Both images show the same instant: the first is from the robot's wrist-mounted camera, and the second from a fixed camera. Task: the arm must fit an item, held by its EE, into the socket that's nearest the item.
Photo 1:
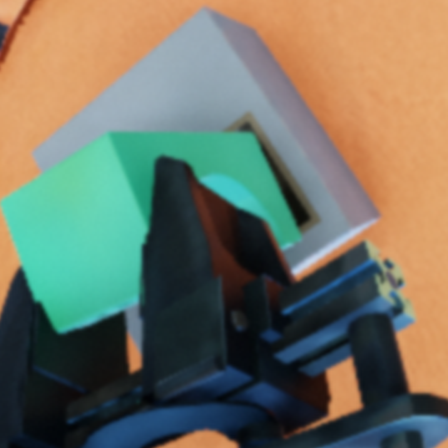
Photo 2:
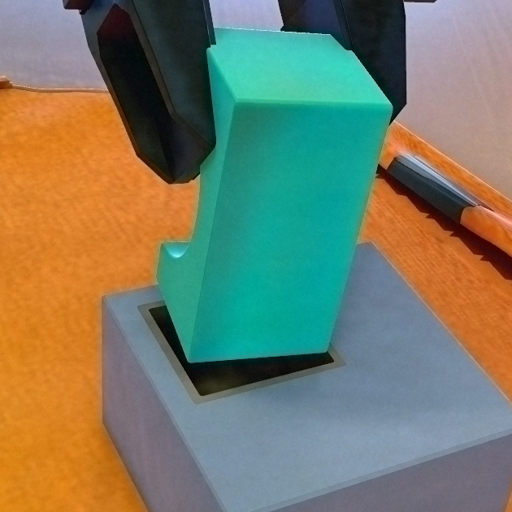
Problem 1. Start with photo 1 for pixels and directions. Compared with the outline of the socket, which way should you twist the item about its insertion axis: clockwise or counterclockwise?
Twist it counterclockwise.
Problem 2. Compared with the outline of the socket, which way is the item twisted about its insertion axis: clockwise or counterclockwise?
It's twisted clockwise.
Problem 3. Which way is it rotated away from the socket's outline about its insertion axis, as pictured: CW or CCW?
CW
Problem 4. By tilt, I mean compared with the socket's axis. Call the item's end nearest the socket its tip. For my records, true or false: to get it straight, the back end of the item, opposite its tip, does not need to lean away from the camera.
True
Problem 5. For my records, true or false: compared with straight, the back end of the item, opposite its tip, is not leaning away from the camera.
False
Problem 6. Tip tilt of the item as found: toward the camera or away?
As found, the tip is tilted 5° toward the camera.
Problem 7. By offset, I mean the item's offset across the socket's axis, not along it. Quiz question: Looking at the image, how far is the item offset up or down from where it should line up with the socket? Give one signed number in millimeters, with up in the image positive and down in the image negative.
-1.9 mm
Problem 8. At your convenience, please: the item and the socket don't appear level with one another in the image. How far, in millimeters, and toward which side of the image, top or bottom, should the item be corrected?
Toward the top, 1.9 mm
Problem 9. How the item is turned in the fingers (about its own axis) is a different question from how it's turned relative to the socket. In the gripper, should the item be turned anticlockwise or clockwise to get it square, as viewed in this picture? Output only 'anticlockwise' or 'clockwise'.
anticlockwise
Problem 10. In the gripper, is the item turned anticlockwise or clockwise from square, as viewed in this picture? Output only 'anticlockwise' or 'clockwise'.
clockwise
